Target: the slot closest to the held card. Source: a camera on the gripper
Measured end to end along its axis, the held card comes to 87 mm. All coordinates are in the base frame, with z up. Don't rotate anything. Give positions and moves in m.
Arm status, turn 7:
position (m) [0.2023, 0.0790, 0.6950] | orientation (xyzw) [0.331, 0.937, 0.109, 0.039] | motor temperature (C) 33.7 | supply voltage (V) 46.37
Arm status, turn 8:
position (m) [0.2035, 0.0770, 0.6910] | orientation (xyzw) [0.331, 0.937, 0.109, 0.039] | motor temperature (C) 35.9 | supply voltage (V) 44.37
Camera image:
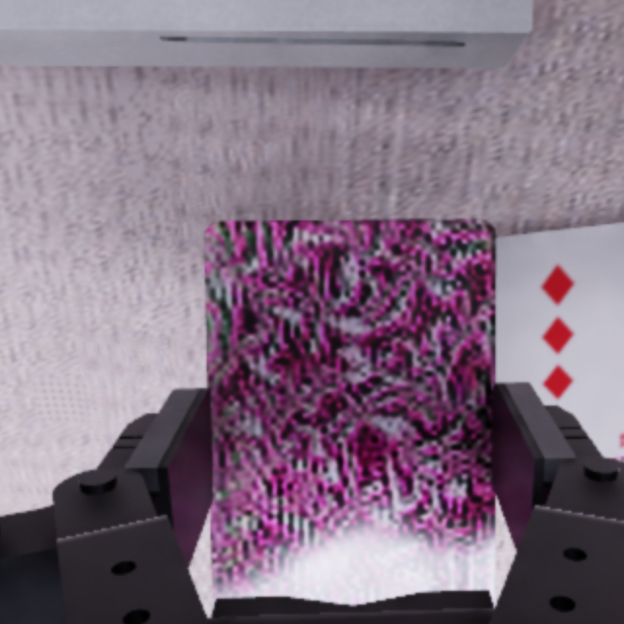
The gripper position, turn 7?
[0.2023, 0.0790, 0.6950]

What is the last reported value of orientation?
[0.331, 0.937, 0.109, 0.039]
